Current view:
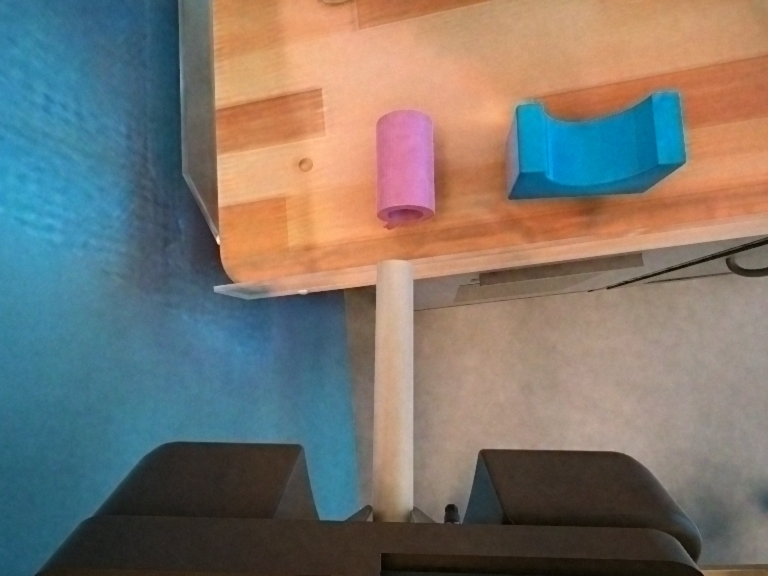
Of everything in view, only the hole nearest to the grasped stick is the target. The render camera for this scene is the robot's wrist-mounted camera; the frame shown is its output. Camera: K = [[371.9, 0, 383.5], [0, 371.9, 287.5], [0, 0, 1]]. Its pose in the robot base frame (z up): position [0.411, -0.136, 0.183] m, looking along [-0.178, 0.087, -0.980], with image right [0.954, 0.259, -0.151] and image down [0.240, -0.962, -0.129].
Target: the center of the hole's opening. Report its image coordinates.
(405, 215)

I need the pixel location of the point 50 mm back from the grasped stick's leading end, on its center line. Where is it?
(393, 389)

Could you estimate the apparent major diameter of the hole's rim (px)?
36 px

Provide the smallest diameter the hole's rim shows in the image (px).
12 px

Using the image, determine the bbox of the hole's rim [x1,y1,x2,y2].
[387, 209, 423, 220]

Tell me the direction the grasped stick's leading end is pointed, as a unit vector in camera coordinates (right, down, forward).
[0.02, -0.98, 0.18]

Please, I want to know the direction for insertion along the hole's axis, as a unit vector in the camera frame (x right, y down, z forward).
[-0.01, -0.99, 0.13]

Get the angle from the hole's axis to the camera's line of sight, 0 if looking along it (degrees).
71.4°

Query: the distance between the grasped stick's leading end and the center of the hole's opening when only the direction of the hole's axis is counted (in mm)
24.4 mm

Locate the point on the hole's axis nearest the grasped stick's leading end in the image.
(406, 268)

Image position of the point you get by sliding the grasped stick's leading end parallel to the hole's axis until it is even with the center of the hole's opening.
(394, 206)

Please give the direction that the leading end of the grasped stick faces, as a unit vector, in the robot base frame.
[-0.25, 0.97, -0.06]

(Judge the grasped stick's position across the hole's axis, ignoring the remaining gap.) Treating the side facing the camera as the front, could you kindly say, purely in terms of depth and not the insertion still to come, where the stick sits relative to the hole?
In front of it

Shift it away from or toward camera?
Away

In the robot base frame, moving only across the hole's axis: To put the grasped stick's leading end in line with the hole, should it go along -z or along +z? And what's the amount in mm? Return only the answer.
-z, 11.6 mm

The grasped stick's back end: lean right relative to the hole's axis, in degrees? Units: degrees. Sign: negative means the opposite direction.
-1.3

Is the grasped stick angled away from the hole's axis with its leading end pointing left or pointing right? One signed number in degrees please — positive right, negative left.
1.3

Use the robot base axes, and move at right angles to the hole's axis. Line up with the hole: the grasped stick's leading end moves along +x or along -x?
+x

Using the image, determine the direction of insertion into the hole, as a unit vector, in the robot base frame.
[-0.27, 0.96, 0.00]

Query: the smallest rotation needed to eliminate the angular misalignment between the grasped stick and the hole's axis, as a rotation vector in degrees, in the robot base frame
[3, 1, 1]

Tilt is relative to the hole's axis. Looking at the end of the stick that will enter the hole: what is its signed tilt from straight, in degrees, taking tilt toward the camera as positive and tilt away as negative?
-3.1°

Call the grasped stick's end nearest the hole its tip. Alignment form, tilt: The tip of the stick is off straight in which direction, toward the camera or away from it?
The tip is off straight by 3.1° away from the camera.

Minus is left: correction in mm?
4.7 mm

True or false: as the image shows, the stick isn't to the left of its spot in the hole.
False
